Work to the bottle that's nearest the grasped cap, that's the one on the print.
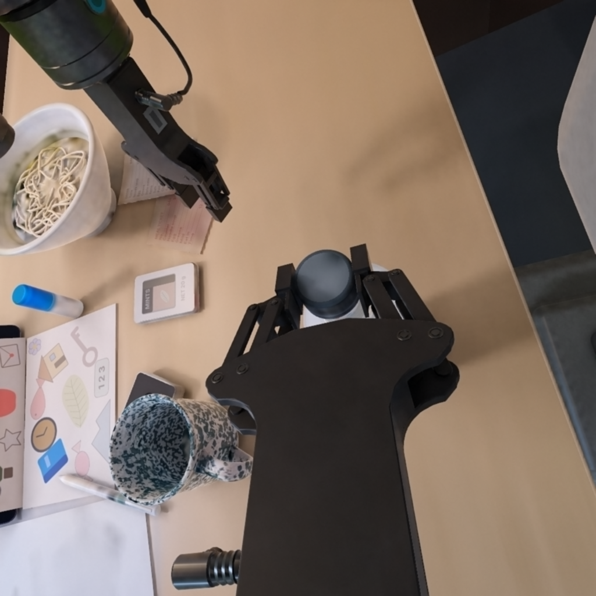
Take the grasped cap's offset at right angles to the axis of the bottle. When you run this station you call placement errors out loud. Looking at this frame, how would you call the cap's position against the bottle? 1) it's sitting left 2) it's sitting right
1

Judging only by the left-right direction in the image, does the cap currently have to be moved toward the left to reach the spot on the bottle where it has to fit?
No

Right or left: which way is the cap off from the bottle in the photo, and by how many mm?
Left, 1.2 mm

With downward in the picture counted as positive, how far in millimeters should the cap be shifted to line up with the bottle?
+2.1 mm

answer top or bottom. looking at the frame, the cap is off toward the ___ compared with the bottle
top

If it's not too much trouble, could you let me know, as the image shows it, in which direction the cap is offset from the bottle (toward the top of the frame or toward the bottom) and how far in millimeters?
Toward the top of the frame, 2.1 mm

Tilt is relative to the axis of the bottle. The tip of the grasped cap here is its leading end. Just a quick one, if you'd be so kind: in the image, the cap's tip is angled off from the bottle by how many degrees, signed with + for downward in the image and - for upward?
+6°

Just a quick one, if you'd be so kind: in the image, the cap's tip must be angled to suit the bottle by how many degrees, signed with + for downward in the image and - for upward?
-6°
